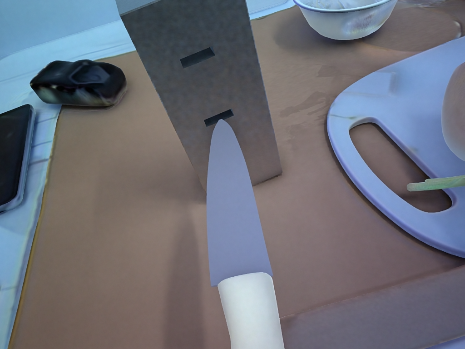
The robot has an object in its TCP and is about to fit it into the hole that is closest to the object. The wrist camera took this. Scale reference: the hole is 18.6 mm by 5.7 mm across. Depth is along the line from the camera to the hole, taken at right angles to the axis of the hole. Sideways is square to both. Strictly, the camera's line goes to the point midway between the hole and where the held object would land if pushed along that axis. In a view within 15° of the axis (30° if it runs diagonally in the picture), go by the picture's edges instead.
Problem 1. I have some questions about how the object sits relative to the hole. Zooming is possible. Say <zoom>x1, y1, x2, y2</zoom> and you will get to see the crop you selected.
<zoom>160, 50, 290, 180</zoom>
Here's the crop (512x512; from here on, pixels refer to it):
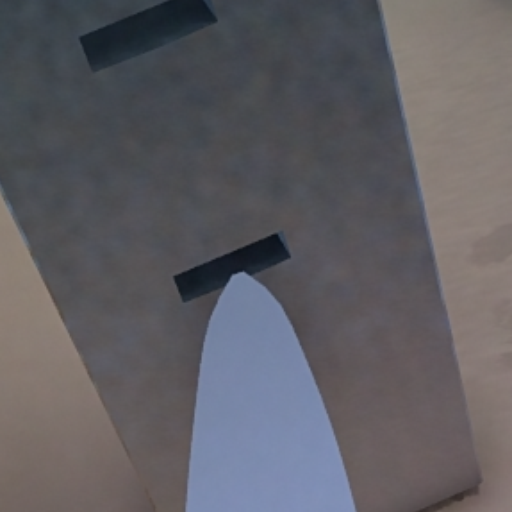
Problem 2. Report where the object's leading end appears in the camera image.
(239,274)
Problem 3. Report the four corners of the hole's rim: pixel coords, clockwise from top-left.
(172,276), (282,230), (291,258), (183,304)
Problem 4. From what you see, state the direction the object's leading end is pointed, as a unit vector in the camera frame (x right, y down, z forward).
[-0.10, -0.68, 0.72]
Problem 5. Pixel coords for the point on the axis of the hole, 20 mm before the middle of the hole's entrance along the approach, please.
(271,340)
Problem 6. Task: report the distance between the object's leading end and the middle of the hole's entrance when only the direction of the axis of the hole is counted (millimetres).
15.6 mm
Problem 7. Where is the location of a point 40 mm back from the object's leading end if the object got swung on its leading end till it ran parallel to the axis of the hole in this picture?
(332,449)
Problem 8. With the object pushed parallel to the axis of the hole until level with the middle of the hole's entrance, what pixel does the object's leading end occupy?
(210,219)
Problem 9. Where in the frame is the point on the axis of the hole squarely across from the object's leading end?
(262,323)
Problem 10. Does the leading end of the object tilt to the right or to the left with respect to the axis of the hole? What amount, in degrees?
right, 12°
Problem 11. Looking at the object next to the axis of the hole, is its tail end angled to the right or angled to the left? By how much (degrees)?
left, 12°
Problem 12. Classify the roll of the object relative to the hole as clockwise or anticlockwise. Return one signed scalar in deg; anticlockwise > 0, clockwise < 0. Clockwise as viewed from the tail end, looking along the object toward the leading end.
-9
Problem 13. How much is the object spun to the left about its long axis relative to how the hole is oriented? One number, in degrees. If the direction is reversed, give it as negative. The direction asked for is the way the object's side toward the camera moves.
-9
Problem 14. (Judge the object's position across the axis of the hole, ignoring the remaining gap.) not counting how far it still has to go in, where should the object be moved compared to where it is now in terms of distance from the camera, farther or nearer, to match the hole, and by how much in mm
farther, 10.0 mm
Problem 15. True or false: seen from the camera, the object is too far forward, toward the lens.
True
